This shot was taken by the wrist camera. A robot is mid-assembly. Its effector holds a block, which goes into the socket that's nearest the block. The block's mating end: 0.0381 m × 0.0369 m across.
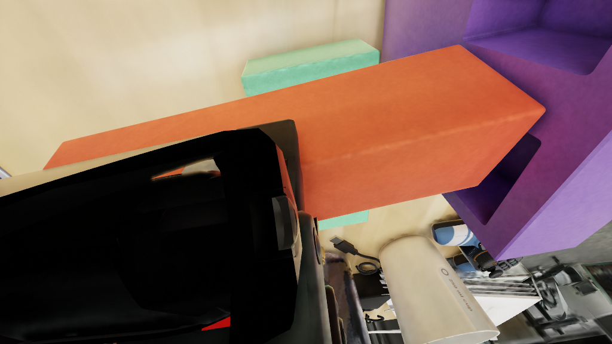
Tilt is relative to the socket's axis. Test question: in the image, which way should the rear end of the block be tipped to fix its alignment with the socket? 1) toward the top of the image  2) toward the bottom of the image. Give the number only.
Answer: 1
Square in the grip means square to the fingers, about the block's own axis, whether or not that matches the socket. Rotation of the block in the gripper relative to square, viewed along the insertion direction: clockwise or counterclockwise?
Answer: Clockwise
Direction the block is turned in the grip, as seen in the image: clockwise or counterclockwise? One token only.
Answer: clockwise
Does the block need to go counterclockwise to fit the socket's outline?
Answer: Yes
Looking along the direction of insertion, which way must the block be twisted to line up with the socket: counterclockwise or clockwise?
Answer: counterclockwise
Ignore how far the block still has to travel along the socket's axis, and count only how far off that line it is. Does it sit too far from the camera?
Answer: No.
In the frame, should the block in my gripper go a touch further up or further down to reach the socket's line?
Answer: down
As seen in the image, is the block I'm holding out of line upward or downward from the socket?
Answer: upward
